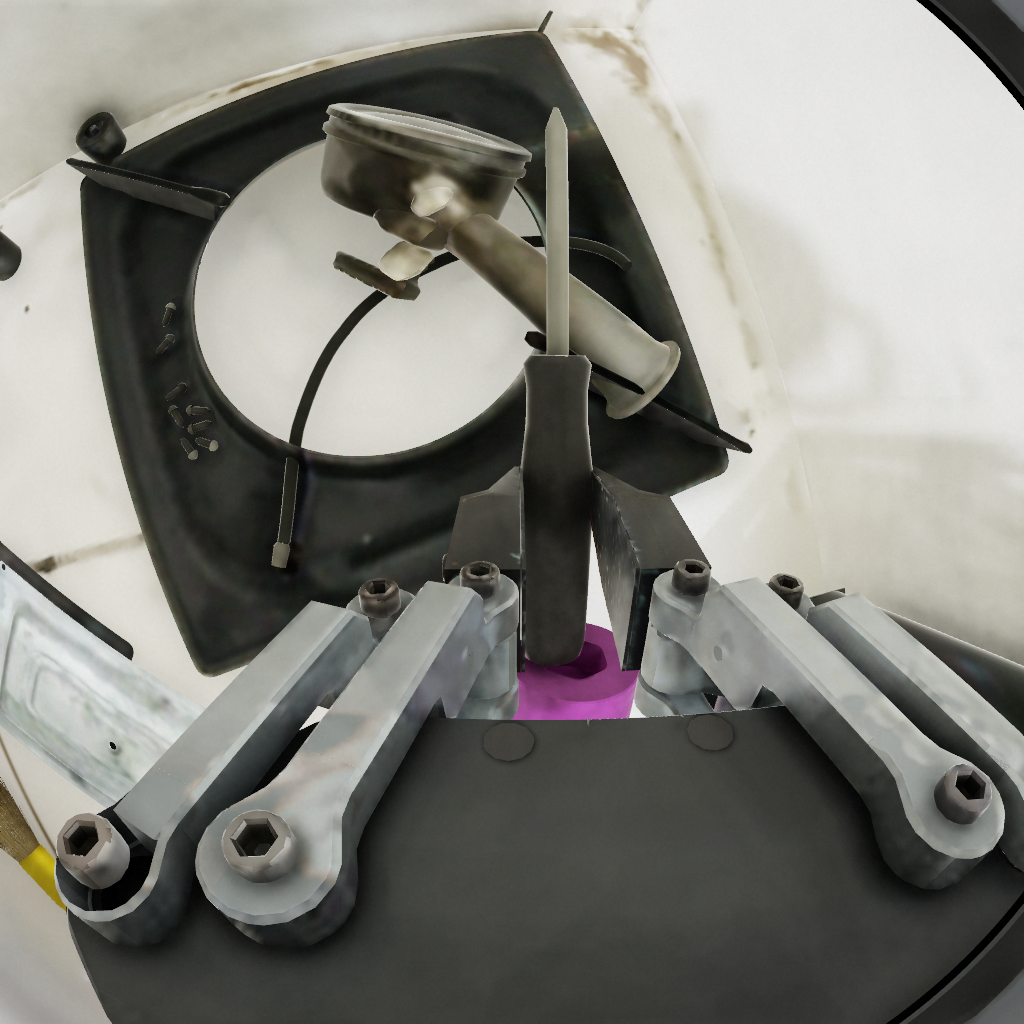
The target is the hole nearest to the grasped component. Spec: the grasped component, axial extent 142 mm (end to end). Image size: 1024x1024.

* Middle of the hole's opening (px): [574, 657]
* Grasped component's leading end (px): [550, 653]
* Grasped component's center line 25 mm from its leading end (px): [553, 573]
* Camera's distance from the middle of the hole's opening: 15.2 cm
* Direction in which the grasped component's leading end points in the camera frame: [0.00, 0.95, 0.31]
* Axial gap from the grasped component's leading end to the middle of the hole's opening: 1.2 mm
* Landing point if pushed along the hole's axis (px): [550, 657]
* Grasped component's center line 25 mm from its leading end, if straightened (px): [558, 576]
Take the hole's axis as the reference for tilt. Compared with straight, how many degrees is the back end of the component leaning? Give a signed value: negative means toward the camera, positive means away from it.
+3°
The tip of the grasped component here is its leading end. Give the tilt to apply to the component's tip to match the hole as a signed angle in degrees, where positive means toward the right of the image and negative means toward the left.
-3°
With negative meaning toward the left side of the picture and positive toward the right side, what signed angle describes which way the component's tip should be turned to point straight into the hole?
-3°
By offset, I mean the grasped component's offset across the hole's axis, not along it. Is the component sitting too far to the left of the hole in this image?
Yes
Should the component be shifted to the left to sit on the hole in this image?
No
